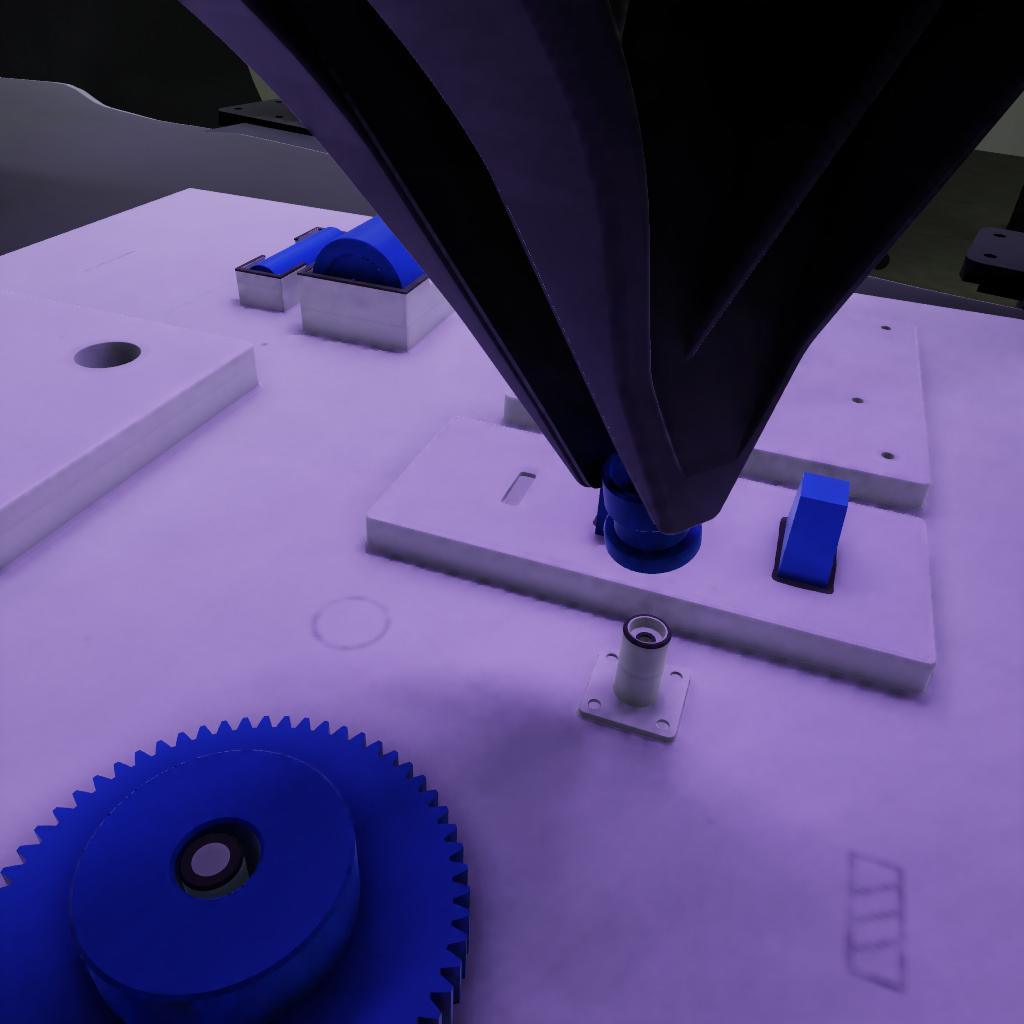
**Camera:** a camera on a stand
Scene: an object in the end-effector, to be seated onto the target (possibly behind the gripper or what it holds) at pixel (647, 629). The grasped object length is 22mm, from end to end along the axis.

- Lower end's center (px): x=652, y=539
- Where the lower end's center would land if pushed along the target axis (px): x=635, y=639

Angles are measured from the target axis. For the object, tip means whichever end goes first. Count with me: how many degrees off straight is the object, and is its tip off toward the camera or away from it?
13 degrees, away from the camera.

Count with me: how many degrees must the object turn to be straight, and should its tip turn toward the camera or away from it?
13 degrees, toward the camera.
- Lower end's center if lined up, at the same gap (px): x=666, y=530

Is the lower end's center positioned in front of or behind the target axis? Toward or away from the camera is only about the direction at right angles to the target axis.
In front
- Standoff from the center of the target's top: 21.3 mm
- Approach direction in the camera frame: [-0.04, 0.82, 0.58]
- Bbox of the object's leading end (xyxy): [604, 505, 701, 576]
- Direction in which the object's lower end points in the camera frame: [0.15, 0.69, 0.70]
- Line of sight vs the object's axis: 42°

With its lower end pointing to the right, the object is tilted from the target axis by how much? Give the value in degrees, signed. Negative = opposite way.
+9
